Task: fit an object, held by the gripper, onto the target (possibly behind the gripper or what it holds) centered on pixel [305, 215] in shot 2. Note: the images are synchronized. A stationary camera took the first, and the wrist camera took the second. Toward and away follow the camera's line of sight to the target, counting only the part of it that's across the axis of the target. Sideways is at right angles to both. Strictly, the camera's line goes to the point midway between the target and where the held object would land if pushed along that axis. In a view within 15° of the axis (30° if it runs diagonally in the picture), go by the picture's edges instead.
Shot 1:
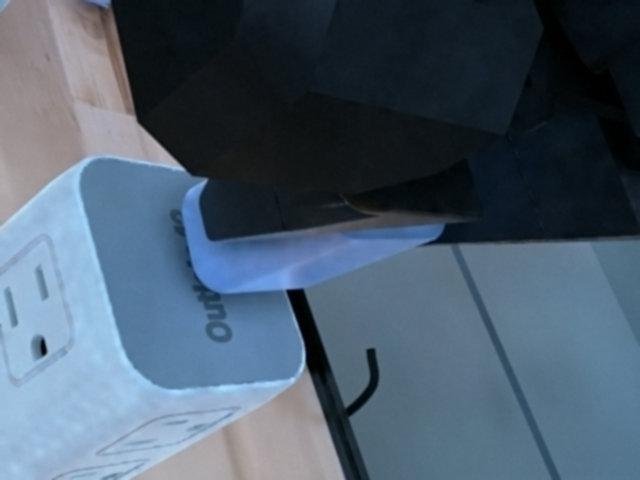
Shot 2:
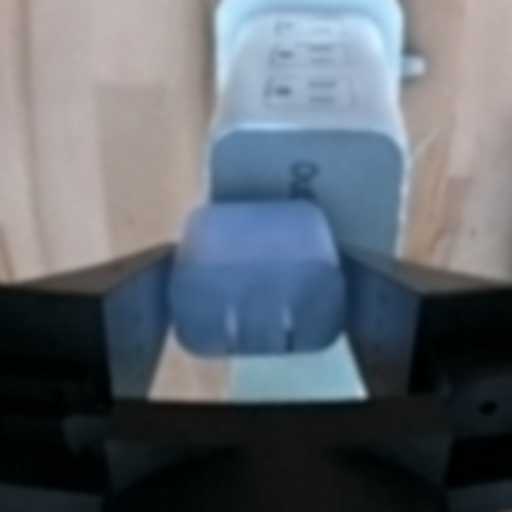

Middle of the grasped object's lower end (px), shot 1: (253, 238)
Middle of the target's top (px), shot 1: (198, 271)
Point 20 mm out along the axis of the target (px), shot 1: (255, 231)
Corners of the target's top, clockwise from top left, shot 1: (61, 144), (248, 177), (320, 382), (130, 400)
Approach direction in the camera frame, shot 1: [-0.71, 0.47, 0.53]
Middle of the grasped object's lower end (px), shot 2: (254, 244)
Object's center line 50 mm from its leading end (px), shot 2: (258, 325)
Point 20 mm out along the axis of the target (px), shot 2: (304, 253)
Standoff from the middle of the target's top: 7.1 mm
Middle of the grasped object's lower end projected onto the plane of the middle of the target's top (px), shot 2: (256, 231)
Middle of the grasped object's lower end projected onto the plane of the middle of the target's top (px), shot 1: (234, 251)
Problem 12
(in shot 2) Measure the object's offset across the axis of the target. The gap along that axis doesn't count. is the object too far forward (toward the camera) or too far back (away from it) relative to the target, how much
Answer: too far back, 7.0 mm
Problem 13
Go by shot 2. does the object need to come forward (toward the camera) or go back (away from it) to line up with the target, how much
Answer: forward, 7.0 mm
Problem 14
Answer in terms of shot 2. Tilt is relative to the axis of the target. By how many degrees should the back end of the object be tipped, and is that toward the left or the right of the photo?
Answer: 5°, toward the left.
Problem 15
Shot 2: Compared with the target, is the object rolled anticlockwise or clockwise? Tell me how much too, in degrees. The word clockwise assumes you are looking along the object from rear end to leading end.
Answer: Anticlockwise, 2°
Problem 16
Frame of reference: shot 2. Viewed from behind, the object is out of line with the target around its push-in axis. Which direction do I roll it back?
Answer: Clockwise
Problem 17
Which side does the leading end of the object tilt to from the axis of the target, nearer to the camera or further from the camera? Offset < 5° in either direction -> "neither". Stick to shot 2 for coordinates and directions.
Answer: Further
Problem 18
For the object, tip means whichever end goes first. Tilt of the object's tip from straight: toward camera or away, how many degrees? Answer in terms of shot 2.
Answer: Away, 11°
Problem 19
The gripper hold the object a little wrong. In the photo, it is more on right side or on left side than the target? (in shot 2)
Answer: Left side
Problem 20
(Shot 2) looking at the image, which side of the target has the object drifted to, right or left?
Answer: left
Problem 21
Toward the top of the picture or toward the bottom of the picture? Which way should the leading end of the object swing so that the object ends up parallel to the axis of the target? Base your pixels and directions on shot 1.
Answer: Down
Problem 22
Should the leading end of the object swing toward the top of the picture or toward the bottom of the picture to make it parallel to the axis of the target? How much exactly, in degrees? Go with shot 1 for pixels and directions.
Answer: Down, 7°
